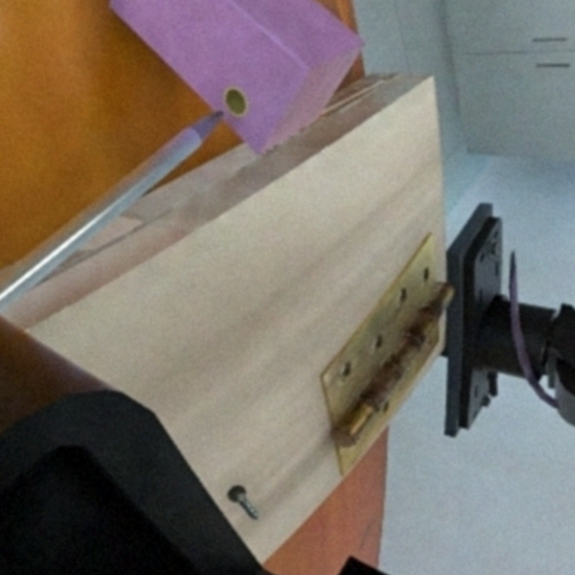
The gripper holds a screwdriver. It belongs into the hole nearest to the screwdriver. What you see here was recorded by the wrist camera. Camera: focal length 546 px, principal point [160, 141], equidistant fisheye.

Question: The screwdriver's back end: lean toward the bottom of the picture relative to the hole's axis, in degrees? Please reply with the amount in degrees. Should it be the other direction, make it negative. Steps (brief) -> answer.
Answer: Leading end at [222, 112]
50 mm back along its center line: [84, 226]
If it were straight, that would be at [60, 191]
The difference has a component of 42.1 px toward the bottom of the picture
At about 4.76 px/mm, that's 42.1 / 4.76 = 8.8 mm
Its back end leans asin(8.8 / 50) = 10° that way, so its leading end points toward the top of the picture
Answer: 10
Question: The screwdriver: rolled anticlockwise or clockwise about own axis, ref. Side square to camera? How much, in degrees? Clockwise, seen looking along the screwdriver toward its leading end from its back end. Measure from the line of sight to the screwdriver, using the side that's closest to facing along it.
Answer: Hard to tell from this view: somewhere between 6 deg clockwise and 22 deg anticlockwise. I'd look again from closer, or from another side.
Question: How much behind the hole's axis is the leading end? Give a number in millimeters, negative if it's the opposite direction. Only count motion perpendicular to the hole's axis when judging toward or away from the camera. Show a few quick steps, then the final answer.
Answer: Leading end at [222, 112], hole at [235, 101]
Gap along the axis ≈ 2.9 mm
Pushed straight in, it lands at [229, 109]
Its miss has a component of 8.7 px away from the viewer
Scale that way ≈ 2.59 px/mm
Offset = 8.7 / 2.59 = 3.4 mm
Answer: 3.4
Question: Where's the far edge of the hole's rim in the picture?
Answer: [227, 105]
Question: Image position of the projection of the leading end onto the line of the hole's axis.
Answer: [228, 105]
